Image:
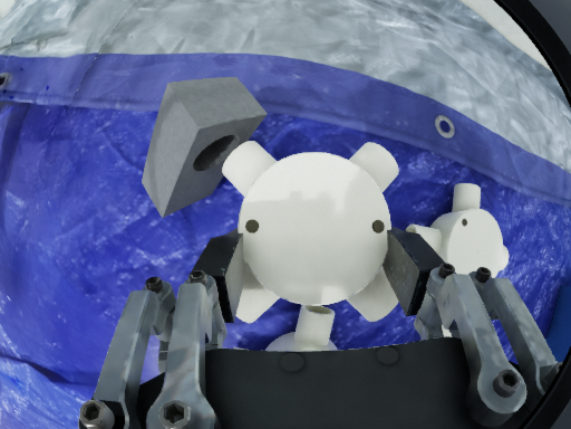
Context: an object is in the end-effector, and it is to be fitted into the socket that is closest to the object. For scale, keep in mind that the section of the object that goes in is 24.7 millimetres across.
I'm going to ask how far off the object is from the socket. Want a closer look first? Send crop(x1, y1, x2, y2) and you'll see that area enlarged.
crop(150, 110, 370, 330)
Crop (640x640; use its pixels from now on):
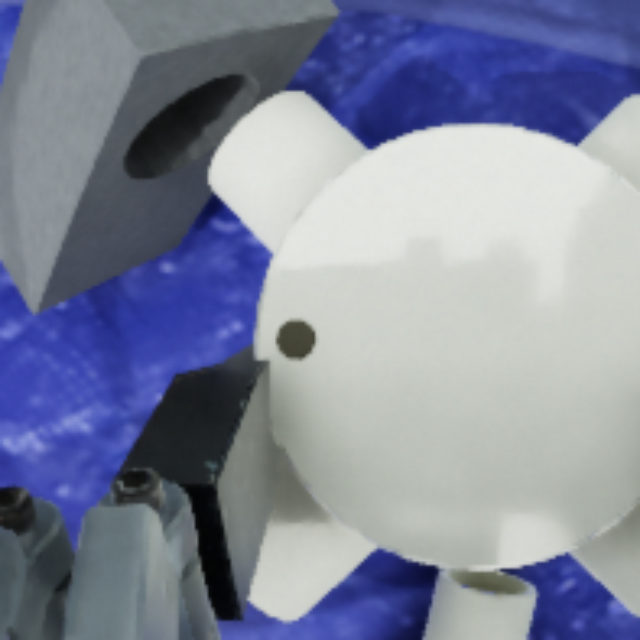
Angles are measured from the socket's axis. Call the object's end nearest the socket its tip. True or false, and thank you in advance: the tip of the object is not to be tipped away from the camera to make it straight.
True
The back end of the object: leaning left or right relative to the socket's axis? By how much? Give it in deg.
8° right
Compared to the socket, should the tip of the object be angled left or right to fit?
Right.
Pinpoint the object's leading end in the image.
(258, 140)
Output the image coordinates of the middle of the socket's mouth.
(192, 128)
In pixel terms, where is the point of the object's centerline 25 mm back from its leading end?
(351, 232)
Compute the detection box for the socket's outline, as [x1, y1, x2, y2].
[124, 74, 258, 178]
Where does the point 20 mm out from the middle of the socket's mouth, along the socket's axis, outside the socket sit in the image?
(251, 211)
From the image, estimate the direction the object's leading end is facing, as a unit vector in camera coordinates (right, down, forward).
[-0.70, -0.70, 0.12]
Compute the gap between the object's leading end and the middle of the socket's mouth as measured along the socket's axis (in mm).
9.4
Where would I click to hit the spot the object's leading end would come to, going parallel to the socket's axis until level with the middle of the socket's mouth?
(230, 102)
